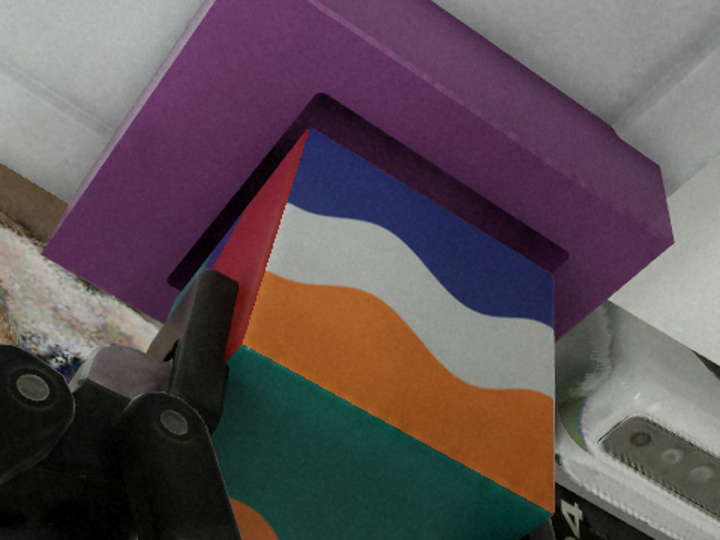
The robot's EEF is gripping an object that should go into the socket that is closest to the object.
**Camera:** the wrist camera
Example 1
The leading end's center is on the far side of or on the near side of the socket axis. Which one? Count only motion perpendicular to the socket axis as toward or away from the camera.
near side
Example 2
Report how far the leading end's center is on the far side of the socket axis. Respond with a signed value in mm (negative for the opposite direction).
-3.4
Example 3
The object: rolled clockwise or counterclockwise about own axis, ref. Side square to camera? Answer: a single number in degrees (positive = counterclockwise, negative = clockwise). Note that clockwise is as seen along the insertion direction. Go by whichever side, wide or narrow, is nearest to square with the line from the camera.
-24
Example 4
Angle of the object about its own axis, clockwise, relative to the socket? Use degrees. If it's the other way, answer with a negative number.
-2
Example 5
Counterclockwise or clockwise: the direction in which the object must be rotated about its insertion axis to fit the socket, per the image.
clockwise
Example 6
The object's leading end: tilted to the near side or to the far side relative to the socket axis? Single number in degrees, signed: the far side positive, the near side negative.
-1
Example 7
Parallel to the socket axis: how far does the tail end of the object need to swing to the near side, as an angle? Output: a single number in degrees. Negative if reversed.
1
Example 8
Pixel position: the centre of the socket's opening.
x=360, y=268
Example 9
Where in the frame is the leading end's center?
x=356, y=287
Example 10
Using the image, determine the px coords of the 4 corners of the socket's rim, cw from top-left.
x=319, y=89, x=572, y=255, x=394, y=414, x=164, y=281
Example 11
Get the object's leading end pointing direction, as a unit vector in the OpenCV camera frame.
[0.14, -0.59, 0.79]
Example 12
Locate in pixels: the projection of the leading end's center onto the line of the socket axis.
x=355, y=299
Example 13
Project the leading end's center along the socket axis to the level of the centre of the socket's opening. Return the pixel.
x=362, y=256
